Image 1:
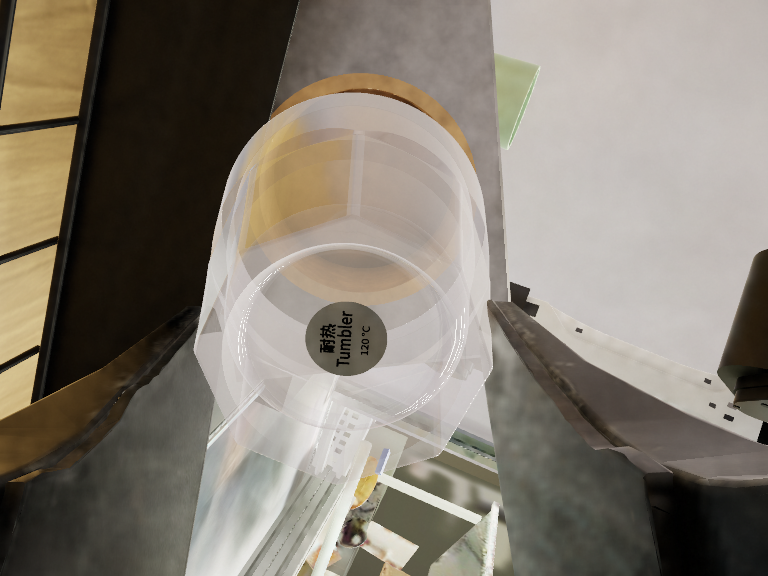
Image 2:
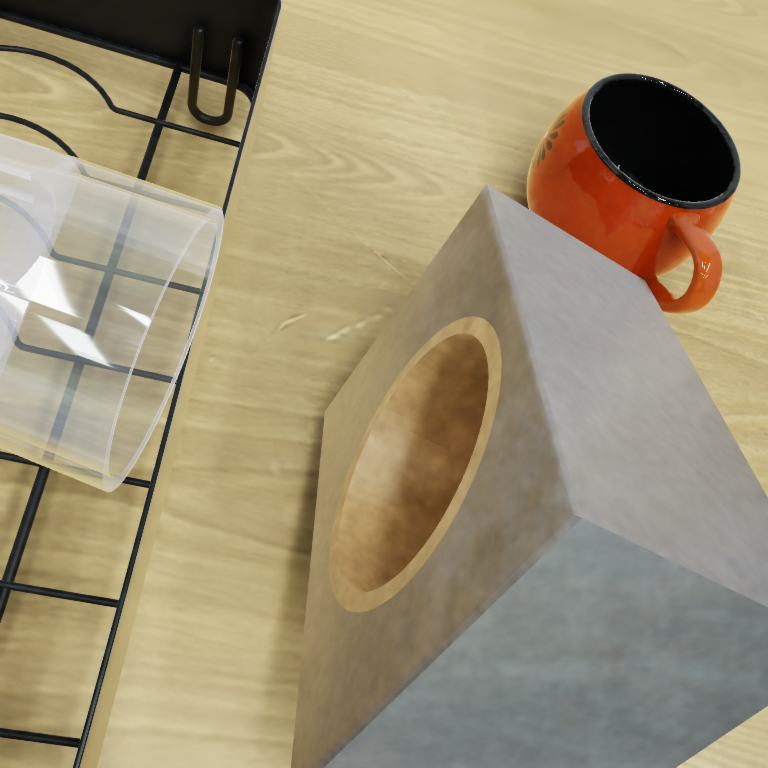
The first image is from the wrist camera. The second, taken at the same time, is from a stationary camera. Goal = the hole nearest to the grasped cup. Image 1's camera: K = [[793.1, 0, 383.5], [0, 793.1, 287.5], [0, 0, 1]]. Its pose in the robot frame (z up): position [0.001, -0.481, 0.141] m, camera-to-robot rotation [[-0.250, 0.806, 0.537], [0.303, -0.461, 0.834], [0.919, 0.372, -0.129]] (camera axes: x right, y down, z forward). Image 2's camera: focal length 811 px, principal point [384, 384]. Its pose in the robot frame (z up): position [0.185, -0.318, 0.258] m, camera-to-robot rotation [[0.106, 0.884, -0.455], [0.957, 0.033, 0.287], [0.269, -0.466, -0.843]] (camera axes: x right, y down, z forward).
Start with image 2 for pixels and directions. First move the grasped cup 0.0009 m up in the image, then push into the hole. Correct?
No. Tilt the grasped cup's tail end 5° up in the image and 6° away from the camera, pivoting on its leading end. Then make that move, and push it straight in.
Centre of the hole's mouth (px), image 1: [361, 193]
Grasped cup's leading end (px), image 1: [353, 226]
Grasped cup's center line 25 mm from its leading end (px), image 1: [351, 260]
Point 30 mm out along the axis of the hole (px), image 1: [359, 206]
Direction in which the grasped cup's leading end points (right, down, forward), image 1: [-0.02, -0.36, 0.93]
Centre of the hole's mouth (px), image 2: [406, 457]
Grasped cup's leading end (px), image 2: [160, 346]
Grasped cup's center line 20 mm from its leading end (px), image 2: [66, 311]
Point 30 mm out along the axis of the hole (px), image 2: [293, 404]
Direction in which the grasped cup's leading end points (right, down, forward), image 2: [0.85, 0.34, 0.40]
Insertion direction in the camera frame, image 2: [0.85, 0.43, 0.30]
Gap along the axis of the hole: 0.0613 m
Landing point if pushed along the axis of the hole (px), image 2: [404, 461]
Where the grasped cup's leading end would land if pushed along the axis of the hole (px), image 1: [359, 195]
